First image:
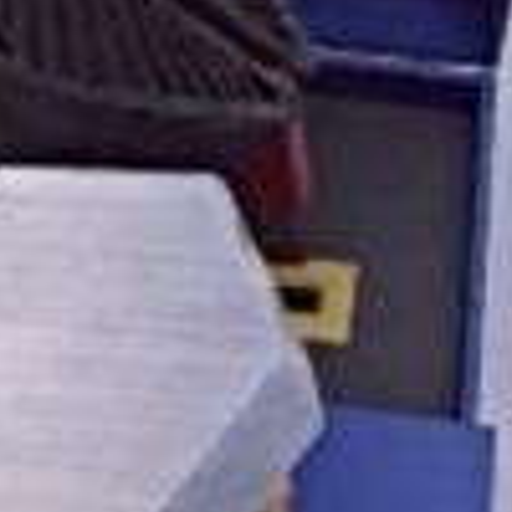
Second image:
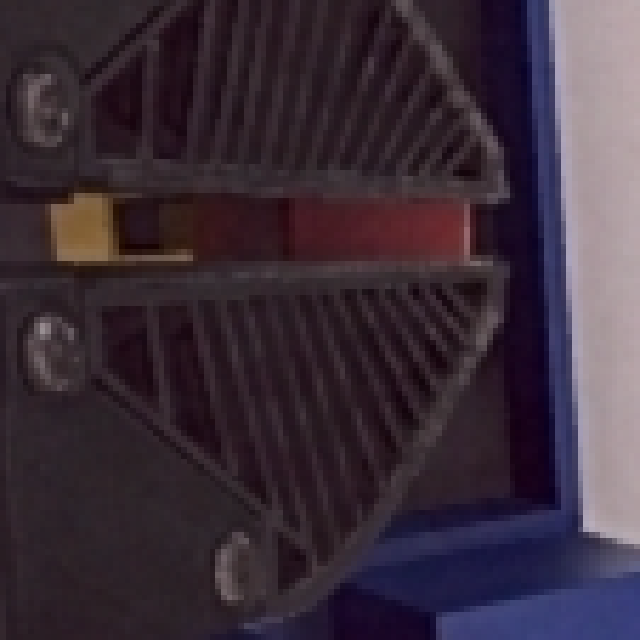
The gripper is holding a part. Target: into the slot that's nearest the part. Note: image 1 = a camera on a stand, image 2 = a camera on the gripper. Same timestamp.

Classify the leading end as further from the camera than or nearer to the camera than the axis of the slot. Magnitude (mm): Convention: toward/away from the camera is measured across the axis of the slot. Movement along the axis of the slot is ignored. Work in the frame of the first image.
1 mm further
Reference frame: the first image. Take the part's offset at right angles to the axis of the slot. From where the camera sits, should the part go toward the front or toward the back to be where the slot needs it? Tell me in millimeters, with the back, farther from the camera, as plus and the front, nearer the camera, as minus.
-1 mm
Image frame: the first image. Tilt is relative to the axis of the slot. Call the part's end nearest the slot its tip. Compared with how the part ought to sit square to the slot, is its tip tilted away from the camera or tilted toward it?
Toward it
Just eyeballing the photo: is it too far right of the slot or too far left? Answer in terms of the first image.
It's too far left.
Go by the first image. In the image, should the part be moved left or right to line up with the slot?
Right
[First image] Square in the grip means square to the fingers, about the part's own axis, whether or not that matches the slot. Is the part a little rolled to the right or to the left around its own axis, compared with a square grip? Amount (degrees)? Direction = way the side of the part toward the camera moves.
1.1° left
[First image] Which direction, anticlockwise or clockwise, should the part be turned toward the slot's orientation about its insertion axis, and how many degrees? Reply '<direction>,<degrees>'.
anticlockwise,5.0
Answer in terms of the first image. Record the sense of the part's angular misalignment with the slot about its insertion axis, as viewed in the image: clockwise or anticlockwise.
clockwise
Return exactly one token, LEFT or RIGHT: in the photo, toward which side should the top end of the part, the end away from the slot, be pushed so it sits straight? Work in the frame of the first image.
RIGHT
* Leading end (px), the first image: (276, 256)
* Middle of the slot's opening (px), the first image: (287, 295)
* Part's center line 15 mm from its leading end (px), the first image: (263, 203)
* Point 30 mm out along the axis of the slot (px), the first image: (281, 202)
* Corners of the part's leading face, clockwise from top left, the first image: (250, 243), (309, 251), (303, 270), (244, 262)
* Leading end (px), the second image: (221, 227)
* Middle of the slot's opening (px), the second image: (184, 225)
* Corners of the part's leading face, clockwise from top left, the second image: (158, 203), (280, 206), (281, 251), (160, 249)
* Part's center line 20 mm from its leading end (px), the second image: (291, 229)
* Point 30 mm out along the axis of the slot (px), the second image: (322, 243)
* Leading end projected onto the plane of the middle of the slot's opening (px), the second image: (168, 220)
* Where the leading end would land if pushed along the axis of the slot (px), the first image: (279, 291)
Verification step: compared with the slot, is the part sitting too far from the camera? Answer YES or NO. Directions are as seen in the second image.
NO
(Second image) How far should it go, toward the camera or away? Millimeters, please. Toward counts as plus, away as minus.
-2 mm
